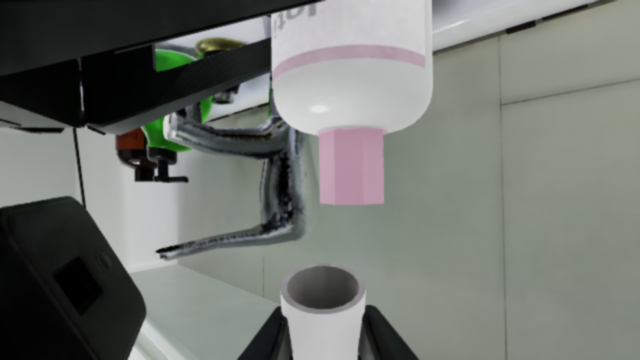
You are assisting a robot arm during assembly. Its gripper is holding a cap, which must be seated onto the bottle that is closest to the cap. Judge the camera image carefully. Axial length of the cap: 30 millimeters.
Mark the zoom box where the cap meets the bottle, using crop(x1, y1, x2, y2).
crop(200, 90, 470, 360)
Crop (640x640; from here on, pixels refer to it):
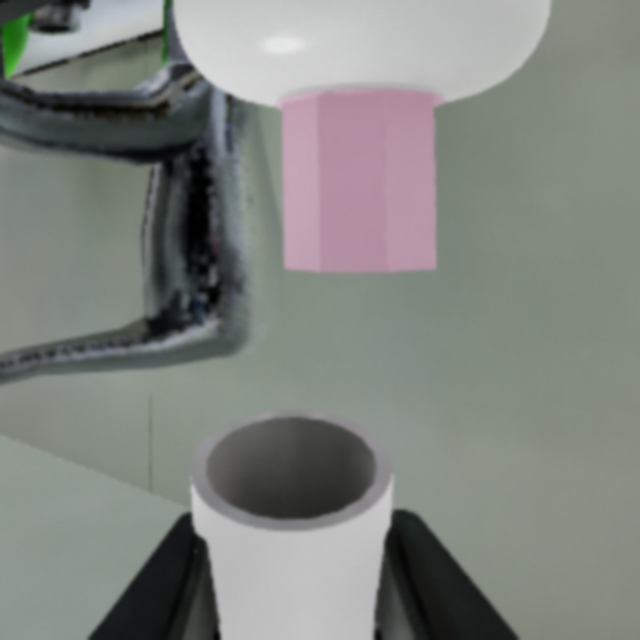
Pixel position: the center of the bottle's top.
x=362, y=267
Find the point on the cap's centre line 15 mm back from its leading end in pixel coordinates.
x=292, y=568
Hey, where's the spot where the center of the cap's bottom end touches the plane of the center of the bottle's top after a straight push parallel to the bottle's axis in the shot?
x=288, y=268
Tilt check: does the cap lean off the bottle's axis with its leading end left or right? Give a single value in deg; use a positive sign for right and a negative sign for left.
1
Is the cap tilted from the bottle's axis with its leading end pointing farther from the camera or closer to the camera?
closer
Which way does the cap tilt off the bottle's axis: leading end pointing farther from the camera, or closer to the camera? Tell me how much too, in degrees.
17° closer
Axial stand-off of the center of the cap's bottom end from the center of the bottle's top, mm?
23 mm
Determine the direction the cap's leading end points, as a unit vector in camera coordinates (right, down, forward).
[-0.01, -0.96, -0.28]
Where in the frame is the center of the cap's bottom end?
x=291, y=463
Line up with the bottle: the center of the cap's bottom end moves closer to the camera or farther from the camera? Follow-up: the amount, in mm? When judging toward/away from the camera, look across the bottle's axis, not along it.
Can't tell exactly from this view: somewhere between 2 mm closer and 13 mm farther. A closer look or another angle would help.
